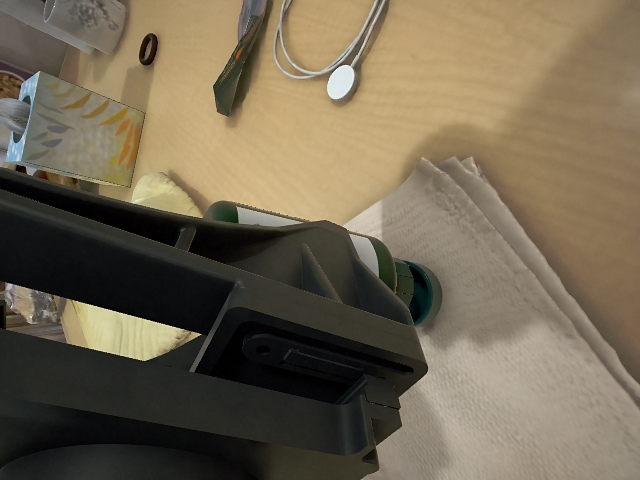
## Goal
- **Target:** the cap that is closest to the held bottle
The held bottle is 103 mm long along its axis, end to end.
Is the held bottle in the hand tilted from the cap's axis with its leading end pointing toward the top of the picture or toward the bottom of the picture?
Down
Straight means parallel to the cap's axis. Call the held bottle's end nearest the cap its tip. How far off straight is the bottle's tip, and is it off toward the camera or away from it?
21°, toward the camera
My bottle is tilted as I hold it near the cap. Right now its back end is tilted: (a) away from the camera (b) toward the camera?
a
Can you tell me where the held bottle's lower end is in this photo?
[392, 288]
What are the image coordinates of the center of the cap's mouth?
[399, 294]
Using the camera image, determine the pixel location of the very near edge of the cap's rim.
[429, 296]
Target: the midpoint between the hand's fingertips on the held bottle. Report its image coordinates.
[307, 265]
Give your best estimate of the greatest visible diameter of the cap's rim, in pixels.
62 px
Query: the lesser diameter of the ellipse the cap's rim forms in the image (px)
56 px
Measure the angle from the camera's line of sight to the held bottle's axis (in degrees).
49°
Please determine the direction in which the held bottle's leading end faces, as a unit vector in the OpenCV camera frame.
[0.86, 0.18, 0.47]
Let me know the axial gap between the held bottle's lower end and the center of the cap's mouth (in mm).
9 mm
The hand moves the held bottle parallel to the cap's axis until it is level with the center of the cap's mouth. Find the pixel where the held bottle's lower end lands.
[399, 288]
